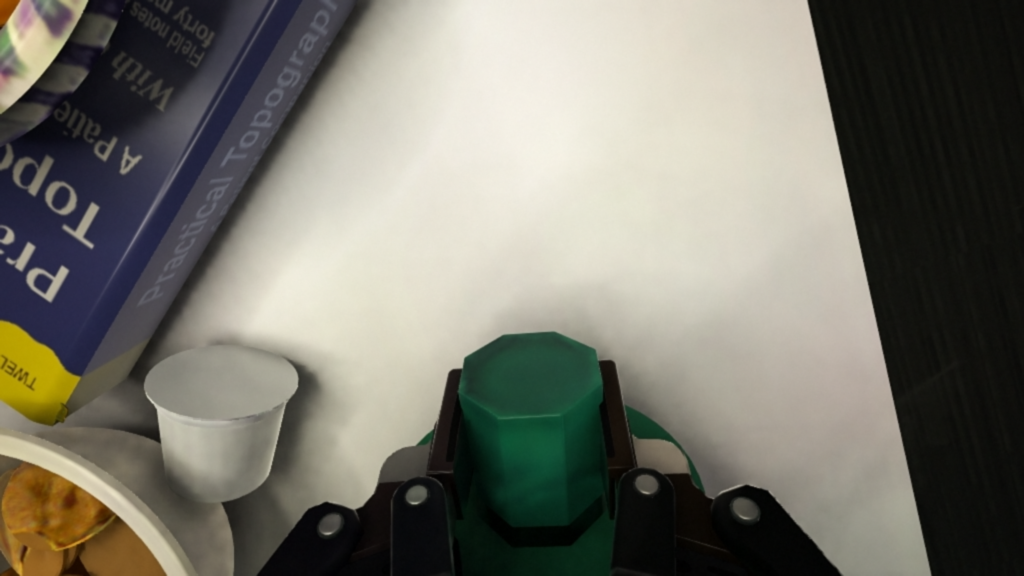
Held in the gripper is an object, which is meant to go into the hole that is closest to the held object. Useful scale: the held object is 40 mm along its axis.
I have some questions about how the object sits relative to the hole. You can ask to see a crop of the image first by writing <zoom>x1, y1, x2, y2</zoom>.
<zoom>400, 286, 690, 576</zoom>
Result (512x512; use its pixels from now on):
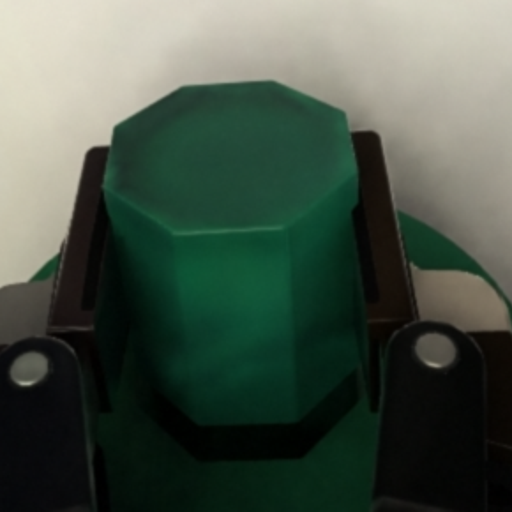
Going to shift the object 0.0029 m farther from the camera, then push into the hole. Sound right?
No. That move goes the wrong way. Move the object 0.0029 m closer to the camera. Then guide it straight in.
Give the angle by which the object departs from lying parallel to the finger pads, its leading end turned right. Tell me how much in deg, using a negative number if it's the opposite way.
1
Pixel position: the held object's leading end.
[245, 333]
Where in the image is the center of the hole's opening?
[246, 359]
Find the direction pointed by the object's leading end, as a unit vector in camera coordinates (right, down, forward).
[0.10, 0.89, 0.45]
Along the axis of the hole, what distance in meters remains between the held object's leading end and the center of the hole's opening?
0.0030 m
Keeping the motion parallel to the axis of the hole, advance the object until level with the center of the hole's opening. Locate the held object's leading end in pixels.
[247, 345]
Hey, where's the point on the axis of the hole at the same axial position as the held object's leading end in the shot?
[245, 347]
